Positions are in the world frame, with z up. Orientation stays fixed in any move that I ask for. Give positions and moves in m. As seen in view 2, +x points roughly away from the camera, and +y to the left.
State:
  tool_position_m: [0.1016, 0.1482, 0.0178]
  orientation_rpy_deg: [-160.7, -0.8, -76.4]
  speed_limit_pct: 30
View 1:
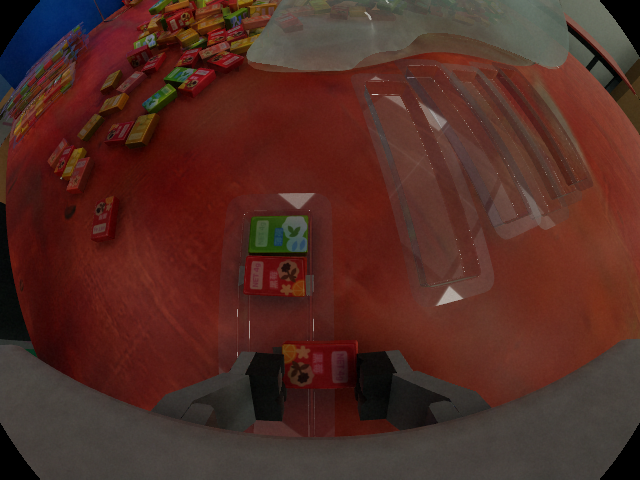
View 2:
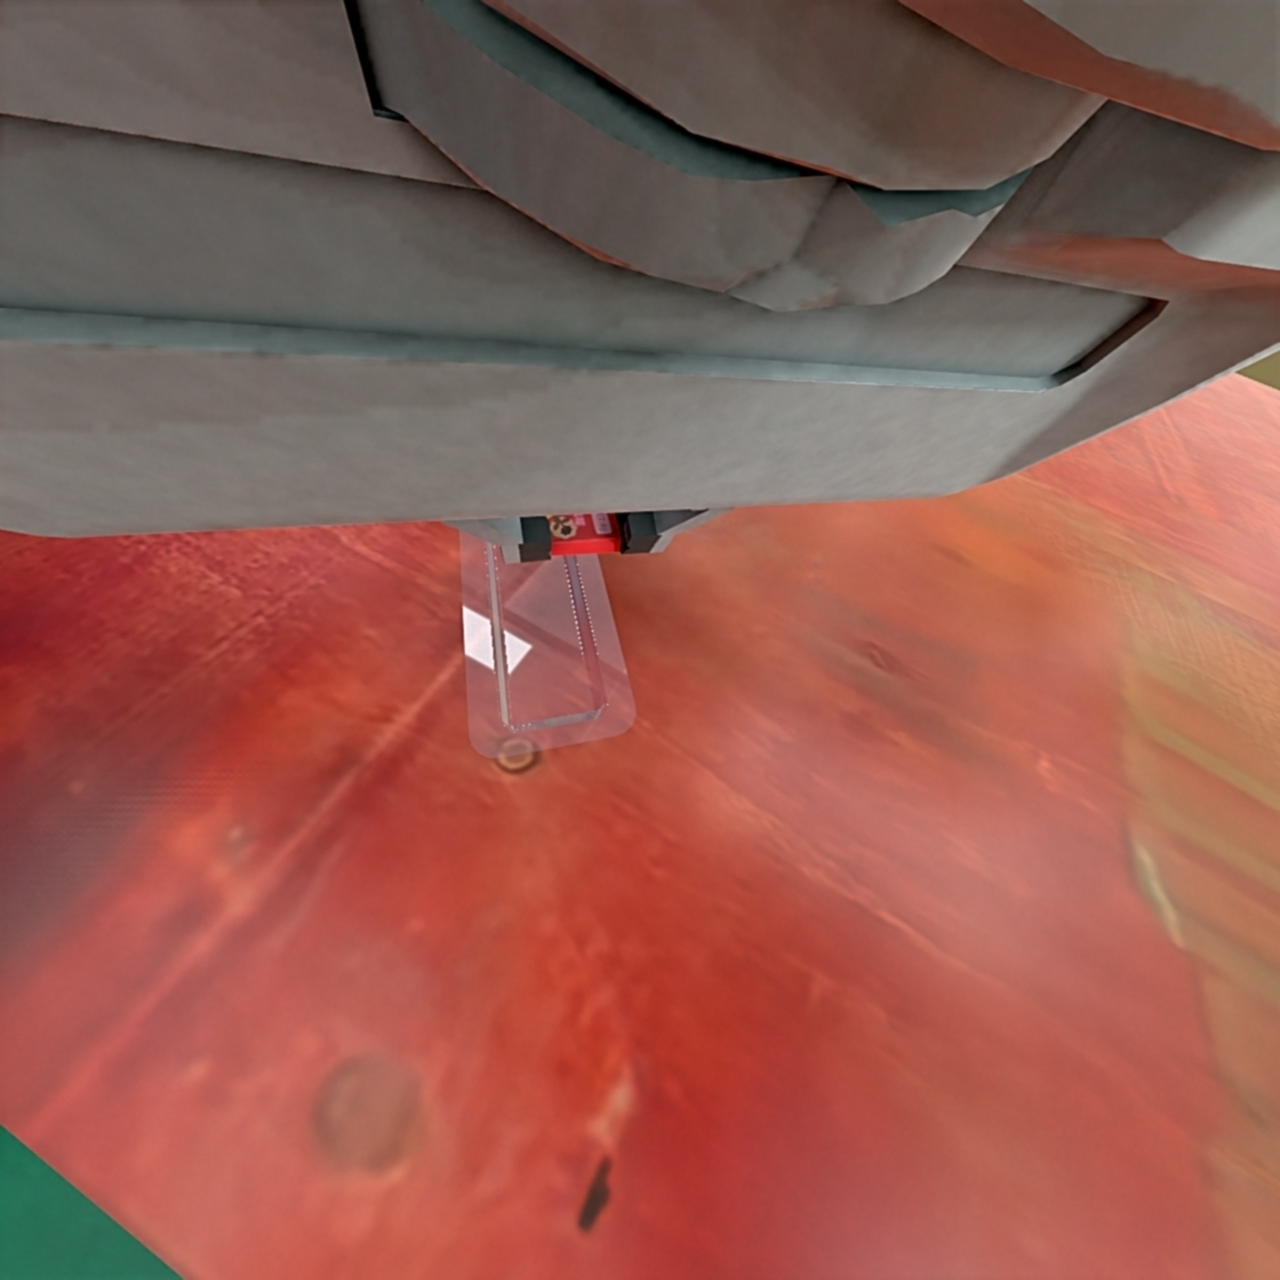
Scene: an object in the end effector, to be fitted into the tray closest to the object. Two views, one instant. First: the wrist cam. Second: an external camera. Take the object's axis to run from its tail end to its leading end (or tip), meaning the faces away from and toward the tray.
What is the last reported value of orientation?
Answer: [-160.7, -0.8, -76.4]
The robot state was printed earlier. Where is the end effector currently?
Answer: [0.1016, 0.1482, 0.0178]
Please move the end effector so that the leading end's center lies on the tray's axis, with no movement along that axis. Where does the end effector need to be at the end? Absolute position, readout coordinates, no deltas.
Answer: [0.0963, 0.1651, 0.0178]
